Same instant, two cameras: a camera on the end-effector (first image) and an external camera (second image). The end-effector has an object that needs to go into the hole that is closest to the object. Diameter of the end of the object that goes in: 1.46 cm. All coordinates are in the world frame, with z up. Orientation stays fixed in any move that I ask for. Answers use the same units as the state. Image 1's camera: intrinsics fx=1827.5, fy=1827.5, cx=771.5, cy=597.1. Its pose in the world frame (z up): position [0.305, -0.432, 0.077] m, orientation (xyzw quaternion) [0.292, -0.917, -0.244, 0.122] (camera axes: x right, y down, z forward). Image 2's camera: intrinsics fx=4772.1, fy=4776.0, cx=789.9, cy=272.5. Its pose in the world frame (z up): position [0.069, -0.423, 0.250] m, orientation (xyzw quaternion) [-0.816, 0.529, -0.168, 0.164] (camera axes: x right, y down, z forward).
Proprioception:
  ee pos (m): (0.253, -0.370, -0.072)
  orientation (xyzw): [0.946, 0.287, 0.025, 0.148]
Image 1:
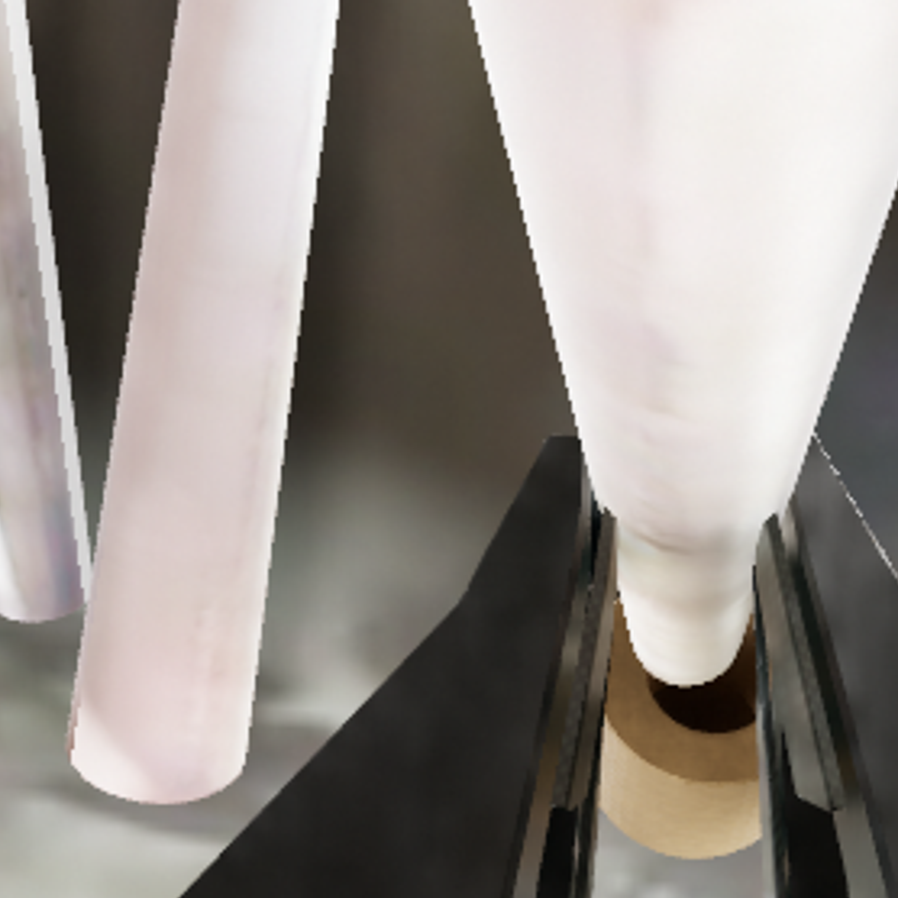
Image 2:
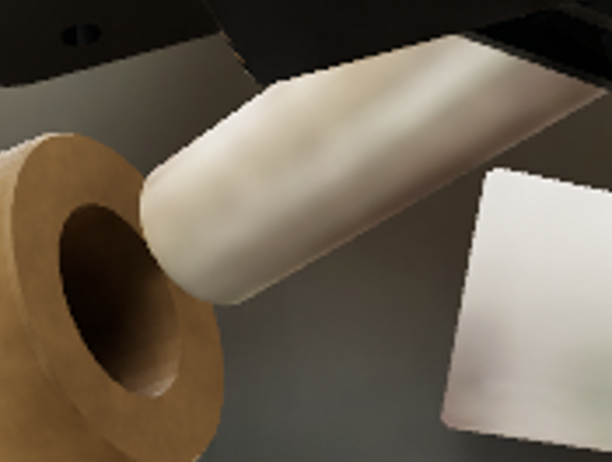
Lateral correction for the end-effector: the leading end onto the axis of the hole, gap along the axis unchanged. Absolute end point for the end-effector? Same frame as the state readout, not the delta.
(0.249, -0.371, -0.070)
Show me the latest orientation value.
[0.946, 0.287, 0.025, 0.148]
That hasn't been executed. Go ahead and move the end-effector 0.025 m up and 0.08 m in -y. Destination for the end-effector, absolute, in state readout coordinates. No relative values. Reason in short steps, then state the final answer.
Now at (0.253, -0.370, -0.072)
Move by (0.000, -0.080, 0.025)
x: 0.253 + 0.000 = 0.253
y: -0.370 - 0.080 = -0.450
z: -0.072 + 0.025 = -0.047
=> (0.253, -0.450, -0.047)
